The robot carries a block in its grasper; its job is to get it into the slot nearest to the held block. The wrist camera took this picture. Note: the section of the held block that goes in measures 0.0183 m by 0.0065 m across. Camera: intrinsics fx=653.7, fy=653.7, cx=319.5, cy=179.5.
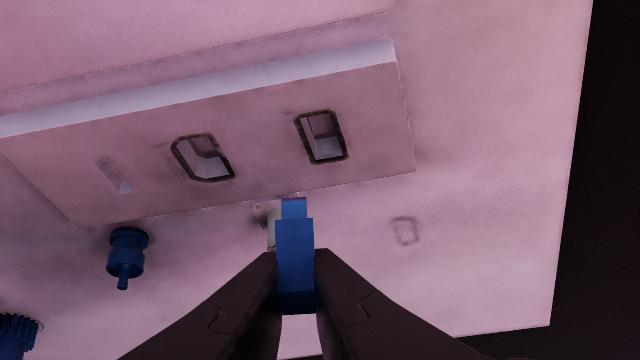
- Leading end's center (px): (295, 221)
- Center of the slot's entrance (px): (322, 138)
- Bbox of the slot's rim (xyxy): [298, 112, 344, 162]
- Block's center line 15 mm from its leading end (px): (296, 265)
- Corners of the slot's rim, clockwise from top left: (298, 118), (329, 112), (344, 157), (315, 162)
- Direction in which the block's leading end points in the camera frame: [-0.04, -0.70, 0.72]
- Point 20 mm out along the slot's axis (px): (325, 194)
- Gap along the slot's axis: 27.1 mm
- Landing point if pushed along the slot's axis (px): (293, 142)
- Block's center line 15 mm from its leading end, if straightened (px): (297, 270)
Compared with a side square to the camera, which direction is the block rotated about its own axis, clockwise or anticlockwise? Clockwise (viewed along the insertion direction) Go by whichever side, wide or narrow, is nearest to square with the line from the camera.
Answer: Anticlockwise
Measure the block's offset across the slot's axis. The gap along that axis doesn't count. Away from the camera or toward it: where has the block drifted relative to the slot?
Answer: Away from it
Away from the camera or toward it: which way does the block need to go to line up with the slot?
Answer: toward
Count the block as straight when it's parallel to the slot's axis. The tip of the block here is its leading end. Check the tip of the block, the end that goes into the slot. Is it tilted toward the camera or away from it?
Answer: Away from it
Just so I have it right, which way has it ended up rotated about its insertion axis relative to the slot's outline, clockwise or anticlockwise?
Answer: Clockwise
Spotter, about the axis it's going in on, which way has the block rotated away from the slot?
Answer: Clockwise
